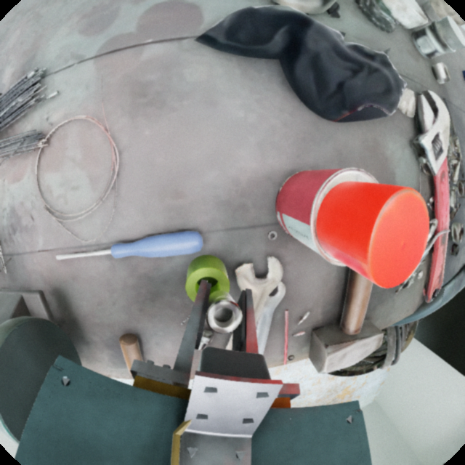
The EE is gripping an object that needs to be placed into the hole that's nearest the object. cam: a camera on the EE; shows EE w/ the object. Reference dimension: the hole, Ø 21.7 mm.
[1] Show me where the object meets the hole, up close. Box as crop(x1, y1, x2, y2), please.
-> crop(160, 240, 280, 360)
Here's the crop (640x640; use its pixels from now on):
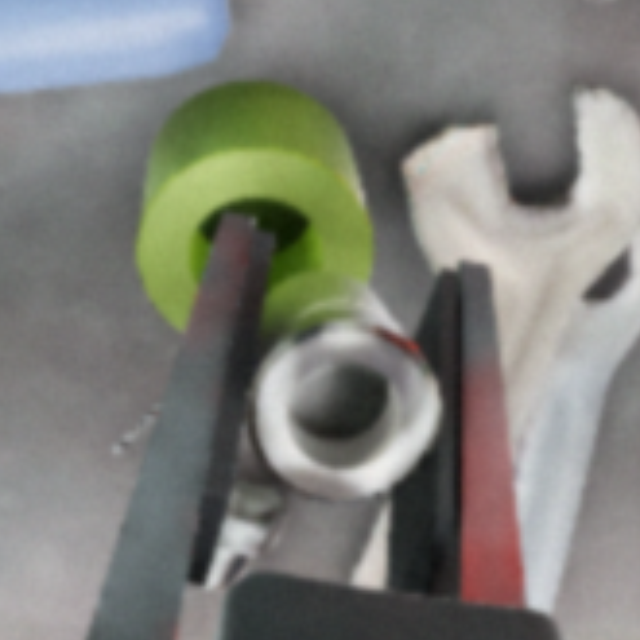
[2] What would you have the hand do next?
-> Tilt the object's tail end 20.7° away from the camera, pivoting on its leading end. Move the object 8.7 mm left and 4.0 mm towards the camera. Then guide it straight in.
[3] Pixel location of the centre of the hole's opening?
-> (255, 257)
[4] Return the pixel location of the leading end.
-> (321, 337)
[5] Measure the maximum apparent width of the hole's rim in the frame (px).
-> 134 px
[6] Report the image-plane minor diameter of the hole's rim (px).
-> 116 px
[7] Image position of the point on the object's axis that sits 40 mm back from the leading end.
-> (345, 405)
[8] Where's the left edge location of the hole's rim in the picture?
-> (188, 262)
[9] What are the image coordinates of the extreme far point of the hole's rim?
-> (262, 314)
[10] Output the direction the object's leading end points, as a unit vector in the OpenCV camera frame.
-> [-0.12, 0.12, 0.98]
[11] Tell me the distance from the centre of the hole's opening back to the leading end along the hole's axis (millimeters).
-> 19.9 mm
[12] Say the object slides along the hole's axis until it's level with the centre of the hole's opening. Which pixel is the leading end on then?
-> (311, 273)
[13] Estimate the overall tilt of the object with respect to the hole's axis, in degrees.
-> 20.7°
